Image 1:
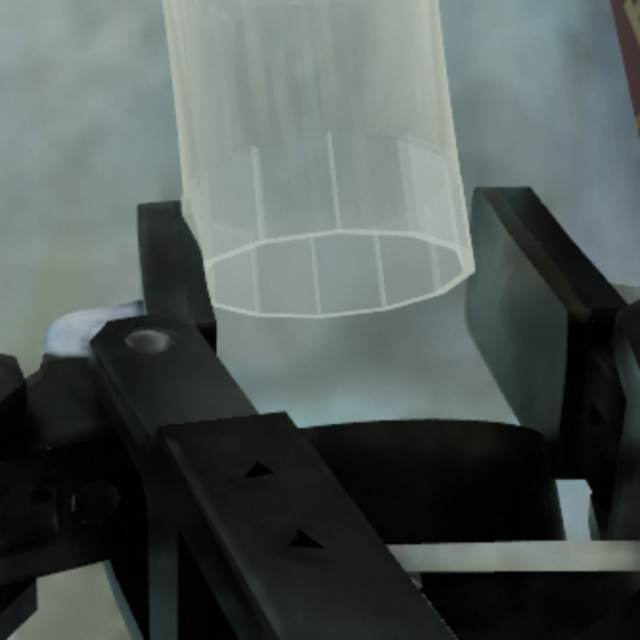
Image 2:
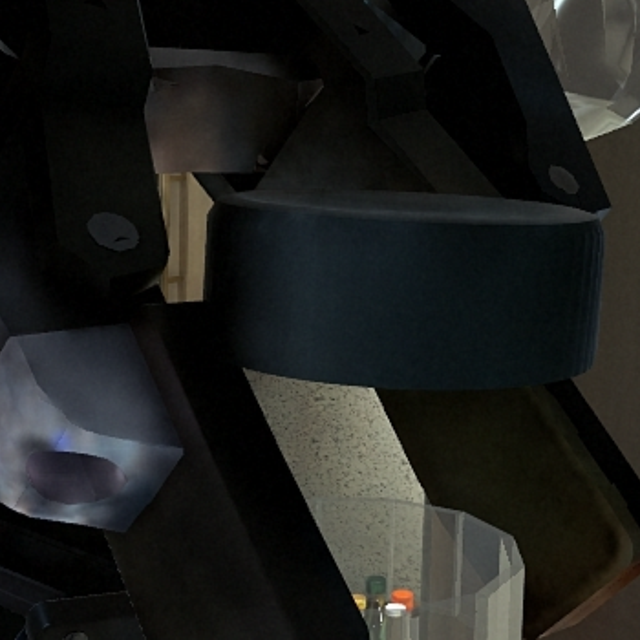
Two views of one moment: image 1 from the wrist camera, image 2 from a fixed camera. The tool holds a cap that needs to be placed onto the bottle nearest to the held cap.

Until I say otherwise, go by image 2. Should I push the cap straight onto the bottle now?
No. Shift the cap 3.7 mm left. Then slide it straight on.

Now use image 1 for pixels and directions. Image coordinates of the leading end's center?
(367, 452)

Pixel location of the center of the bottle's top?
(327, 278)

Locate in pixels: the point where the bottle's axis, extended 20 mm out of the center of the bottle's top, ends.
(343, 438)

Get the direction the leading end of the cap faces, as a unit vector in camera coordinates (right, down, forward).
[-0.02, -0.93, 0.38]

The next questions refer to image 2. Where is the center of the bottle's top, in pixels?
(356, 547)

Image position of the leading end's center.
(398, 348)

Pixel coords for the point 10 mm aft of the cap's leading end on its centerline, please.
(403, 253)

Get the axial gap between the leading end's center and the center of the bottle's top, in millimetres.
21.4 mm

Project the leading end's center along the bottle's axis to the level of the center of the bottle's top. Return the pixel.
(390, 547)

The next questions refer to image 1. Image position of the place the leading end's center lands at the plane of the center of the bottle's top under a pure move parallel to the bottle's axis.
(349, 283)
